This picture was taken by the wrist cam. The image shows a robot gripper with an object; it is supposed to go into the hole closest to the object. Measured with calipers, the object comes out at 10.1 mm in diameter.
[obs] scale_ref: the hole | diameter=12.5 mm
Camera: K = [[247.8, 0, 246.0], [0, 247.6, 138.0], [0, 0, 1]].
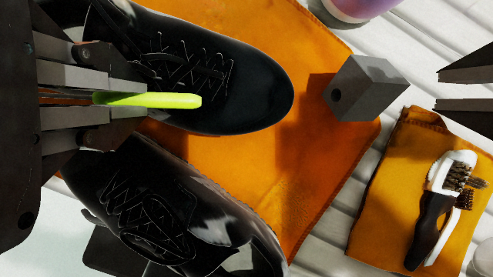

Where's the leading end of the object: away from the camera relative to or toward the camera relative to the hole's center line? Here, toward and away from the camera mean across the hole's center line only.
toward
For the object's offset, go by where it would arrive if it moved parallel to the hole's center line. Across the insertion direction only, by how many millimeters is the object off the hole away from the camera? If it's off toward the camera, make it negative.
-7.4 mm
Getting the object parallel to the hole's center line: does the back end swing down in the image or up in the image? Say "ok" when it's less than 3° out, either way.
ok
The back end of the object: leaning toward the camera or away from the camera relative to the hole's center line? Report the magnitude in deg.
away, 15°
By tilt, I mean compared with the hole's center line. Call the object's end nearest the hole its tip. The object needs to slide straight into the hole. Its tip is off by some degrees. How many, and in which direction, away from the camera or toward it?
15 degrees, toward the camera.
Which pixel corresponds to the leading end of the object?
(201, 101)
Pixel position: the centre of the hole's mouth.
(335, 95)
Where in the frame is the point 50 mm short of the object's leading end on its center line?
(119, 98)
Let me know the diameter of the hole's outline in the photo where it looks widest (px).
14 px
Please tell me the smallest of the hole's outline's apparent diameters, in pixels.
10 px
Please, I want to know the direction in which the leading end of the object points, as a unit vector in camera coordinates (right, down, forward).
[0.98, 0.01, 0.18]
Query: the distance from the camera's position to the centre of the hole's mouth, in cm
23.8 cm
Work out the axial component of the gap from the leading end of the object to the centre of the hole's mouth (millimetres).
124.3 mm
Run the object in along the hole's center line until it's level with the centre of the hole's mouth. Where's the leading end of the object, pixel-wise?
(341, 104)
